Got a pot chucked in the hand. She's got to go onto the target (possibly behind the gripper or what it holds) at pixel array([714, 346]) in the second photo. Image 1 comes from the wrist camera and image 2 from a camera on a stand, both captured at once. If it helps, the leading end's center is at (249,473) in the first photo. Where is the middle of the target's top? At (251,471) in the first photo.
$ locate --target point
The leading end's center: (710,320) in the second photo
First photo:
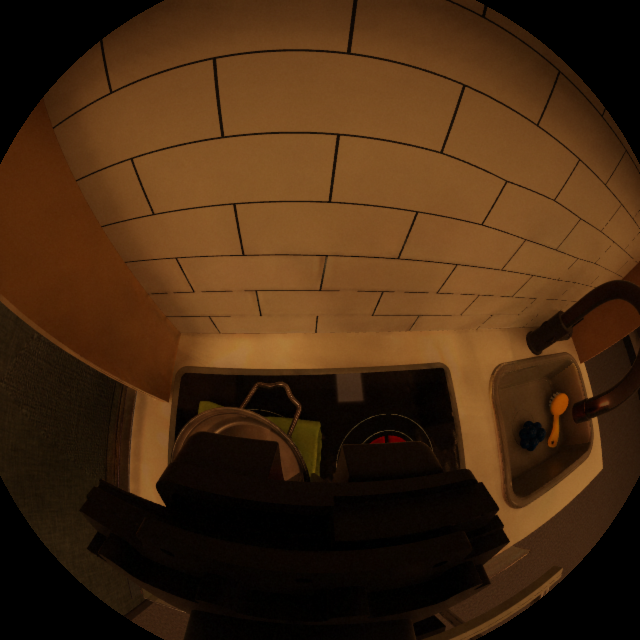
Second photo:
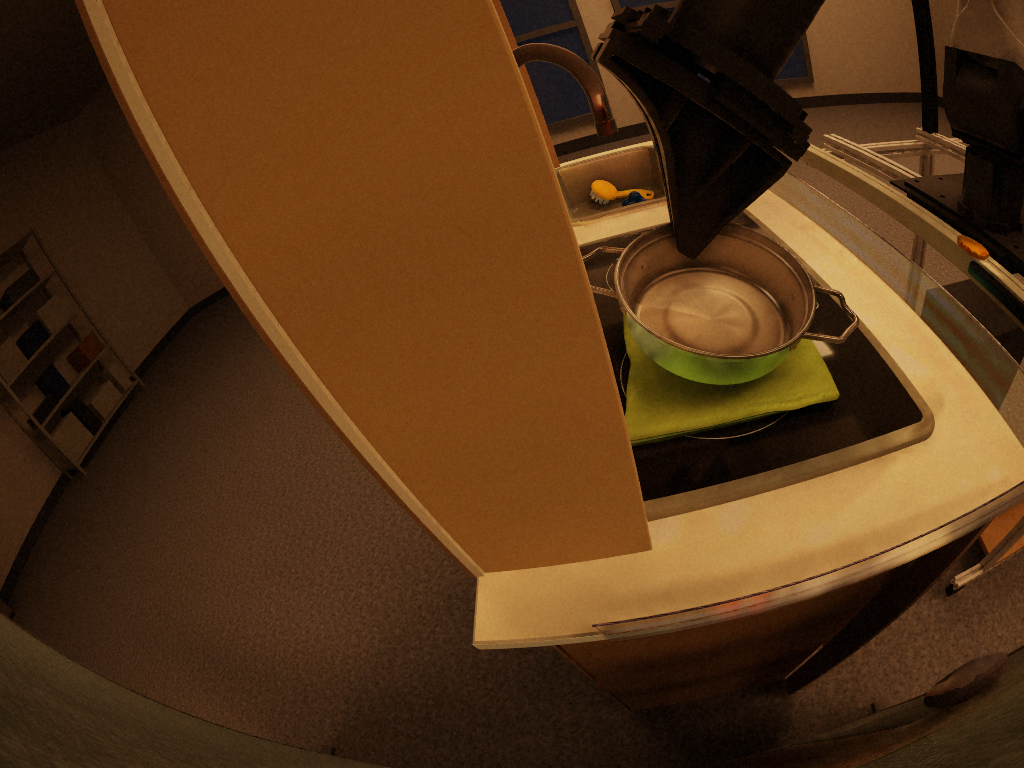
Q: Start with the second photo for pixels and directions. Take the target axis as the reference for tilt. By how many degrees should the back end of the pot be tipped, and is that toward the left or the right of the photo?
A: 9.9°, toward the left.
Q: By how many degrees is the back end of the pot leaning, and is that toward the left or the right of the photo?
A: 9.9°, toward the right.
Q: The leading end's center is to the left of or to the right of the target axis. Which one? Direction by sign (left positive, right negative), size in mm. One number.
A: 0.7
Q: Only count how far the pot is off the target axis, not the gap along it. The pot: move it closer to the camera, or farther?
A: Closer
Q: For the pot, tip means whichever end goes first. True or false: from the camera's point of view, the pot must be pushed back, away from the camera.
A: False
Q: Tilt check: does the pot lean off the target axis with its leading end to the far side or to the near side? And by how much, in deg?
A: 8.7° to the far side
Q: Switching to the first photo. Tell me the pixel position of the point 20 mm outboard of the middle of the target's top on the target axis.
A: (245,474)
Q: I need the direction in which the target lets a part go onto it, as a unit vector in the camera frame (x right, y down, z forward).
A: [-0.07, 0.49, 0.87]
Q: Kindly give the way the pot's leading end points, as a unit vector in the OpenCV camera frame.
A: [0.12, 0.37, 0.92]
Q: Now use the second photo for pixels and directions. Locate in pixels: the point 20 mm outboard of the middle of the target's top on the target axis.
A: (711,315)
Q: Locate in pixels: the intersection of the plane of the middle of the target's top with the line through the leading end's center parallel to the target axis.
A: (712,344)
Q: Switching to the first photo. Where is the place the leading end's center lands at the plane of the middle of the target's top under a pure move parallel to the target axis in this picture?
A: (253,471)
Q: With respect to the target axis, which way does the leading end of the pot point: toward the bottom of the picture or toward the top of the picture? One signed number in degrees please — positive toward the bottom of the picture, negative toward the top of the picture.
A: -7.5
